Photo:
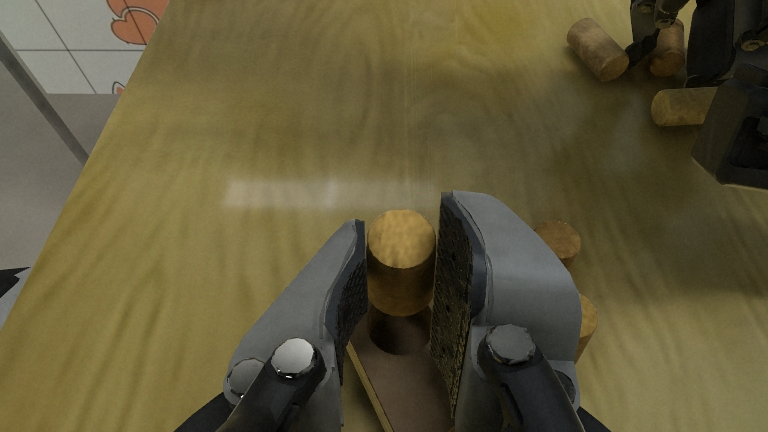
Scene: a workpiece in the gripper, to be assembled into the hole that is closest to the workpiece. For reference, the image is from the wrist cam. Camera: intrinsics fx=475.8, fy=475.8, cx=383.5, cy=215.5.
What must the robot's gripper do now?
Tilt the workpiece's tail end 6 deg further from the camera, pivoting on its leading end. Shift the workpiece 3.7 mm nearer to the camera. Then push it straight in.
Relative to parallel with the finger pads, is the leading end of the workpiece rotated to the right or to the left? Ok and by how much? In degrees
Left, 1 deg
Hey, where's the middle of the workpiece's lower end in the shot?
[400, 282]
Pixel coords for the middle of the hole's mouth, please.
[400, 322]
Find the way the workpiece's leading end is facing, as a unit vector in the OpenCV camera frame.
[0.02, 0.50, 0.86]
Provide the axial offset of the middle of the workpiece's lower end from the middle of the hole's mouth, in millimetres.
21.6 mm
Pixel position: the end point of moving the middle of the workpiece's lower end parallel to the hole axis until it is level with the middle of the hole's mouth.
[399, 312]
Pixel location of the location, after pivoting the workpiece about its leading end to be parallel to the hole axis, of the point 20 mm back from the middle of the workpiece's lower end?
[400, 247]
